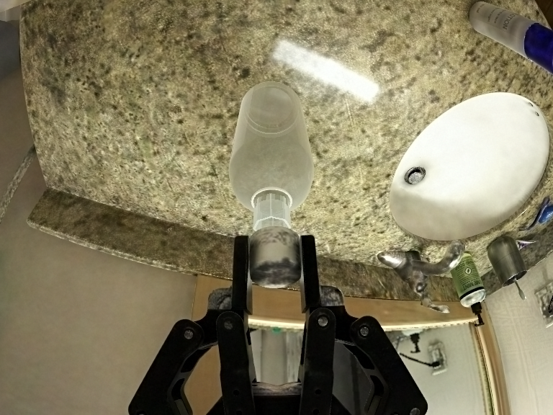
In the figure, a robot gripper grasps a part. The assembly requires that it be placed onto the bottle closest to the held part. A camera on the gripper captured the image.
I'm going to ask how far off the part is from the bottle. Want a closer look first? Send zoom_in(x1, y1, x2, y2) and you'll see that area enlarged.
zoom_in(200, 160, 340, 300)
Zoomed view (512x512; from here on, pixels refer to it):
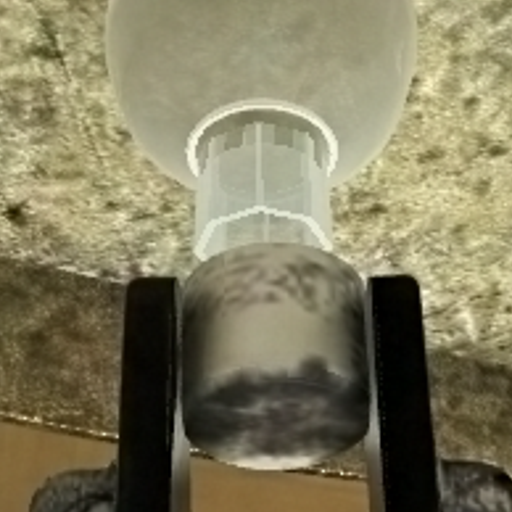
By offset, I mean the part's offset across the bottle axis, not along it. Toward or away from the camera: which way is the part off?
Toward the camera
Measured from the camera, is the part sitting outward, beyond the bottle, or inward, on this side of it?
Inward
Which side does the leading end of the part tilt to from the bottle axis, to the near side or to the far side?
far side
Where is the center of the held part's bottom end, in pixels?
(273, 303)
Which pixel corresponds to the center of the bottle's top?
(263, 250)
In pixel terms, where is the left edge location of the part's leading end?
(180, 304)
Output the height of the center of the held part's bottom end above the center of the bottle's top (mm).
14.8 mm
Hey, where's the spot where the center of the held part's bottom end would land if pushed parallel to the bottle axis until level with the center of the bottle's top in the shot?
(273, 228)
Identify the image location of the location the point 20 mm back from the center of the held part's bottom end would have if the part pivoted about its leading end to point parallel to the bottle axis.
(275, 420)
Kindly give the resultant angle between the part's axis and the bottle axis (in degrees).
4°
